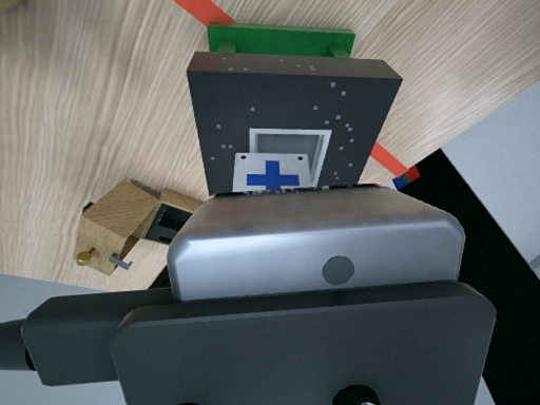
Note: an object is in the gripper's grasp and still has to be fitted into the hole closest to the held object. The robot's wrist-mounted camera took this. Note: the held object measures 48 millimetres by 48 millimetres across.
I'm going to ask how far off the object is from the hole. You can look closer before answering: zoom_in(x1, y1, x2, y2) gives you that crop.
zoom_in(150, 80, 340, 270)
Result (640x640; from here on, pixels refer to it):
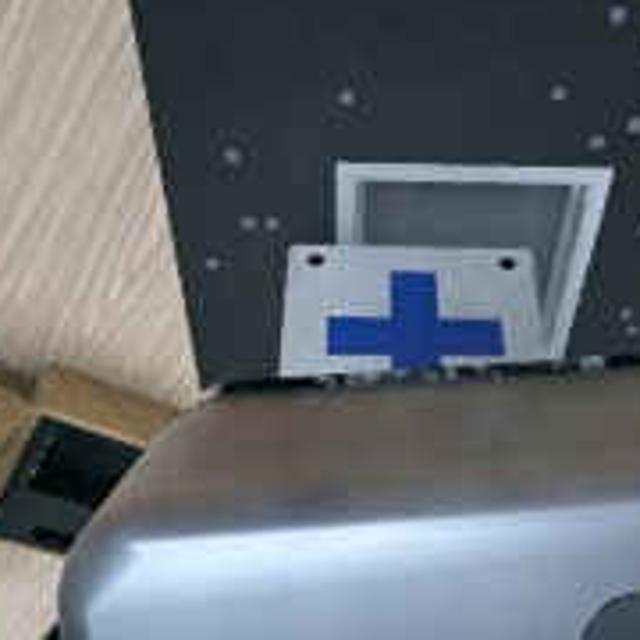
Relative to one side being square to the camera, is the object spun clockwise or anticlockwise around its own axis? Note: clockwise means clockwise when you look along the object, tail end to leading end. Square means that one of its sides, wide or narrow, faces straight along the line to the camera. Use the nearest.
clockwise
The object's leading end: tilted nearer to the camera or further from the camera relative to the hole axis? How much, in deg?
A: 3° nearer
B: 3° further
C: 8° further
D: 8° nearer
D
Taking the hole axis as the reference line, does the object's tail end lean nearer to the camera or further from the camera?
further
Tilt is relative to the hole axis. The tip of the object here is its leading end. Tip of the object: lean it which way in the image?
Left
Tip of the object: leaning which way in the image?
Right
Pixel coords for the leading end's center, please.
[405, 321]
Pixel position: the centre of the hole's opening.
[461, 277]
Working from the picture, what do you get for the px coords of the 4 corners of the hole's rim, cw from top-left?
[355, 180], [590, 185], [547, 355], [353, 354]
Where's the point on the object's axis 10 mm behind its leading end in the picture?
[406, 357]
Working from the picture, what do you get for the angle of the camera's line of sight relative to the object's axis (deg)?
50°
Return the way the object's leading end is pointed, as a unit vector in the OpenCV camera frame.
[-0.02, -0.83, 0.56]
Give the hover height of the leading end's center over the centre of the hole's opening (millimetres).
14.5 mm
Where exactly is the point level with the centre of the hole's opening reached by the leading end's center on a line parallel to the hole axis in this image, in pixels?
[402, 279]
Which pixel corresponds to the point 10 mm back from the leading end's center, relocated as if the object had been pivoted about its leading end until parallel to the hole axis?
[408, 352]
